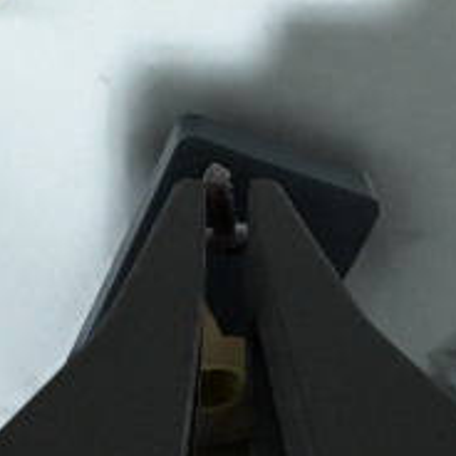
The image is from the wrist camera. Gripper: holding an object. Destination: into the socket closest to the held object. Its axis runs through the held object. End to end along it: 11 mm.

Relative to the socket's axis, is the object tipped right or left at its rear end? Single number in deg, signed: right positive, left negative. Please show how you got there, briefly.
Leading end at (227, 251)
10 mm back along its center line: (216, 174)
If it were straight, that would be at (217, 177)
The difference has a component of 0.9 px left
At about 8.74 px/mm, that's 0.9 / 8.74 = 0.1 mm
Its rear end leans asin(0.1 / 10) = 1° that way, so its leading end points right
So: -1
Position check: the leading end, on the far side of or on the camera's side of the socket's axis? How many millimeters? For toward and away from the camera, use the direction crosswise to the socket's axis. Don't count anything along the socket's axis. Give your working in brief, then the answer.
Leading end at (227, 251), socket at (209, 387)
Gap along the axis ≈ 17.3 mm
Pushed straight in, it lands at (242, 363)
Its miss has a component of 19.3 px away from the camera
Scale that way ≈ 4.7 px/mm
Offset = 19.3 / 4.7 = 4.1 mm
So: Far side, 4.1 mm
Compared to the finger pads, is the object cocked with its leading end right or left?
Right
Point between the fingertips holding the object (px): (225, 216)
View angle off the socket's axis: 52°
